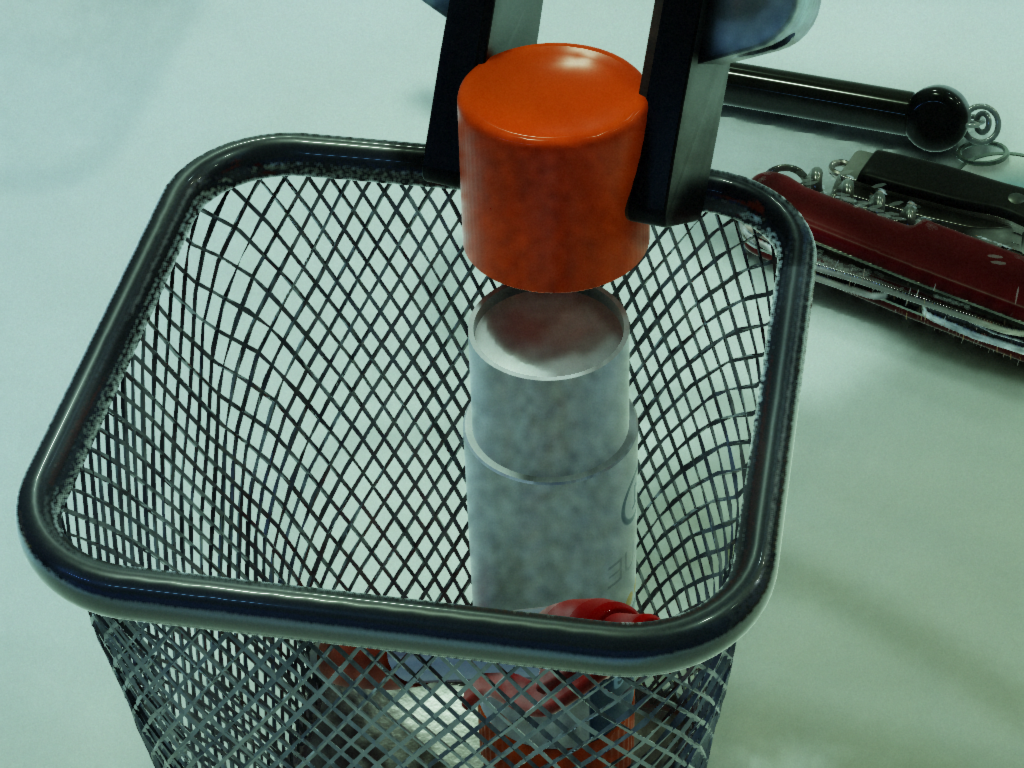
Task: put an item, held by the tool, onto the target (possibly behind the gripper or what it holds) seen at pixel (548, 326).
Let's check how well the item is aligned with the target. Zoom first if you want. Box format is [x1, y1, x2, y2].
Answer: [350, 0, 820, 470]
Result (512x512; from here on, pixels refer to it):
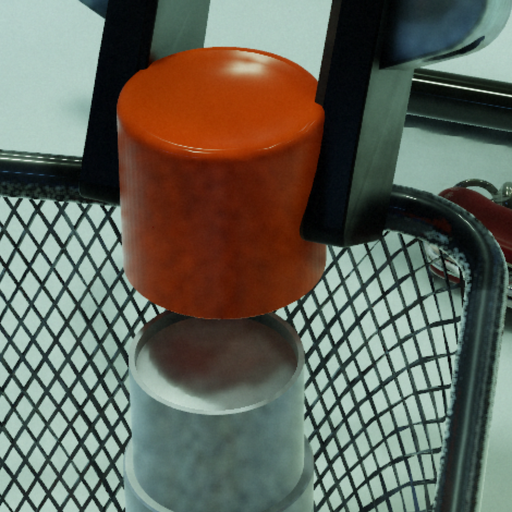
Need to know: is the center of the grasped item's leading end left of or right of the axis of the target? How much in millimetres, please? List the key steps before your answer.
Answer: Lower end at (224, 259), target at (216, 355)
Gap along the axis ≈ 10.1 mm
Pushed straight on, it lands at (225, 318)
Its miss has a component of 9.2 px right
Scale that way ≈ 7.42 px/mm
Offset = 9.2 / 7.42 = 1.2 mm
Answer: Right, 1.2 mm
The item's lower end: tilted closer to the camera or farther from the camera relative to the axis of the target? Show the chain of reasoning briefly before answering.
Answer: If it were straight, the item would be seen about 52° from end-on
It's seen about 54° from end-on
Its top leans 54 - 52 = 2° farther from the camera, so its lower end points closer to the camera
Answer: Closer
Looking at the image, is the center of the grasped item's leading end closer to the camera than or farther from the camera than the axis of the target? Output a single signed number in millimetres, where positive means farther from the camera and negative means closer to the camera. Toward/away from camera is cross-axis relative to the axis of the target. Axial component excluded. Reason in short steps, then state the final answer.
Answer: Lower end at (224, 259), target at (216, 355)
Gap along the axis ≈ 10.1 mm
Pushed straight on, it lands at (225, 318)
Its miss has a component of 36.9 px farther from the camera
Scale that way ≈ 4.77 px/mm
Offset = 36.9 / 4.77 = 7.7 mm
Answer: 7.7
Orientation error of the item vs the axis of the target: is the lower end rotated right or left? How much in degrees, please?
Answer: 0°
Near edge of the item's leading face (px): (225, 320)
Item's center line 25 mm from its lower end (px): (221, 99)
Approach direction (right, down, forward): [0.02, 0.74, 0.67]
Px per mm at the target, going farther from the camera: 4.8
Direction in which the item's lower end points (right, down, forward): [0.03, 0.77, 0.63]
